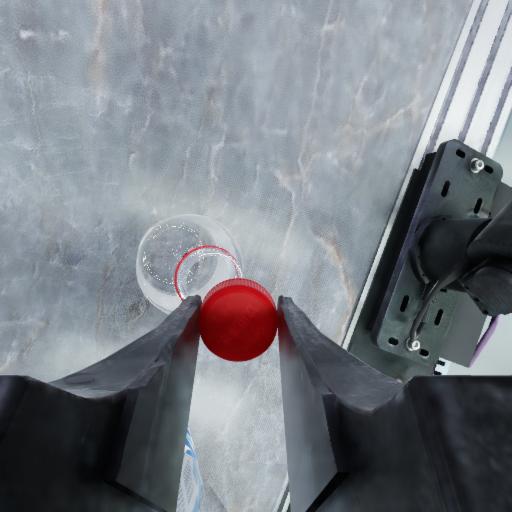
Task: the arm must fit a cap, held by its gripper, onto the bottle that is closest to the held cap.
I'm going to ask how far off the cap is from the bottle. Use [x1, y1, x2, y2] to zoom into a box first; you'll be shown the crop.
[130, 220, 350, 440]
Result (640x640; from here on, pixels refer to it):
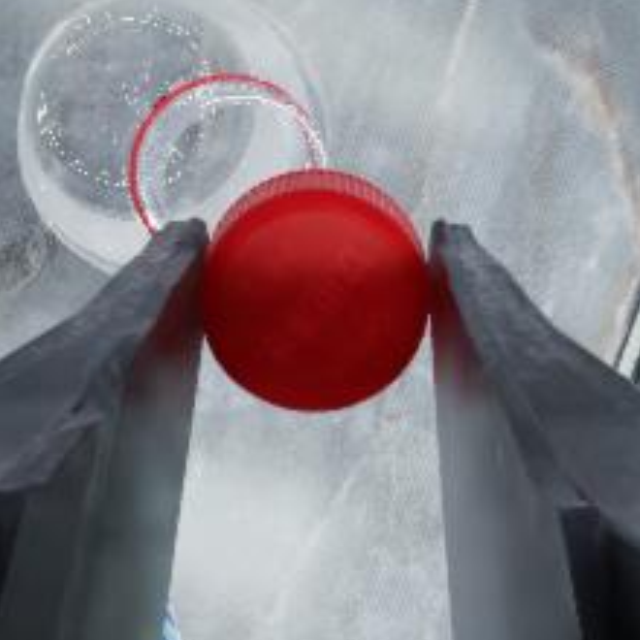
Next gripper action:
Tilt the cap's tail end 14.0 degrees right and 4.5 degrees toward the top of the picture, pivoting on its leading end. Move the cap 7 mm left and 11 mm toward the top of the picture. Then guide it straight on.
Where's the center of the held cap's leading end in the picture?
(315, 278)
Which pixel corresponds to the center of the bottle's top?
(242, 182)
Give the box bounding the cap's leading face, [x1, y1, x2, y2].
[202, 168, 427, 385]
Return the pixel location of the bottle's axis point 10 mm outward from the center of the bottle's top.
(256, 192)
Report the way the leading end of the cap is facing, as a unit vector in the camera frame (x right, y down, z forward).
[-0.04, -0.15, 0.99]
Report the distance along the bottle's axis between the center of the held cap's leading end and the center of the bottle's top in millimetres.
Can't tell exactly when looking along the axis: about 0 to 15 mm. A side view would help.
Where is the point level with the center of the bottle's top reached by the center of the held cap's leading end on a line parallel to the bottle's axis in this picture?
(296, 261)
